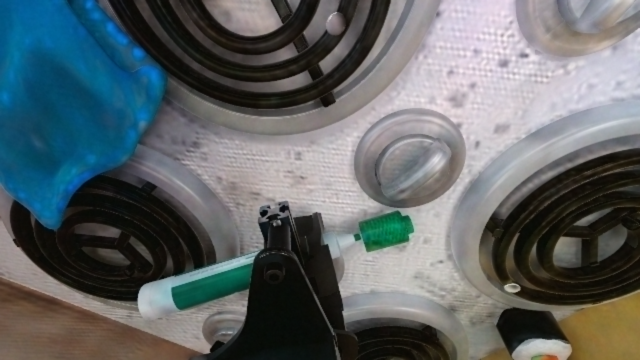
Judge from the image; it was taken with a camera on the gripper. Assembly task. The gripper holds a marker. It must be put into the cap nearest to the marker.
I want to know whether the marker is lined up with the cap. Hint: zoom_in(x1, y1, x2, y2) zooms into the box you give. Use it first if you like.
zoom_in(300, 180, 400, 280)
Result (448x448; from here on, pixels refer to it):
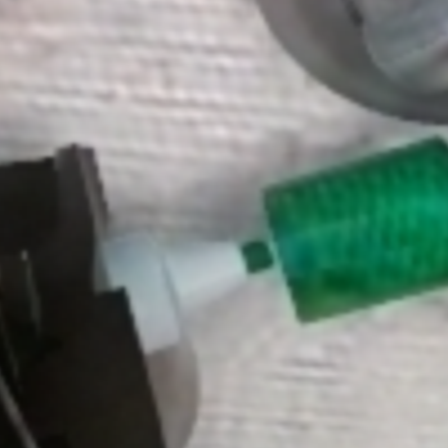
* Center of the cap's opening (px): (278, 256)
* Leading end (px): (269, 252)
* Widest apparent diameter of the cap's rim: 118 px
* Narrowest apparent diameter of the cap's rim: 1 px
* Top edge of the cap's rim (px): (261, 200)
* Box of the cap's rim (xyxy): [261, 200, 295, 313]
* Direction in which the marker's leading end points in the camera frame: [0.96, -0.27, 0.10]
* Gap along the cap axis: 0.9 mm
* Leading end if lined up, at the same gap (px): (271, 258)
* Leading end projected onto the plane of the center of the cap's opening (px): (276, 250)

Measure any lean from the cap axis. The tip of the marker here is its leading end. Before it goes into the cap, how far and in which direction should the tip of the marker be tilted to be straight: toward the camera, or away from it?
11° toward the camera

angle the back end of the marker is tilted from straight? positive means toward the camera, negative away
+11°
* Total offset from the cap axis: 3.0 mm
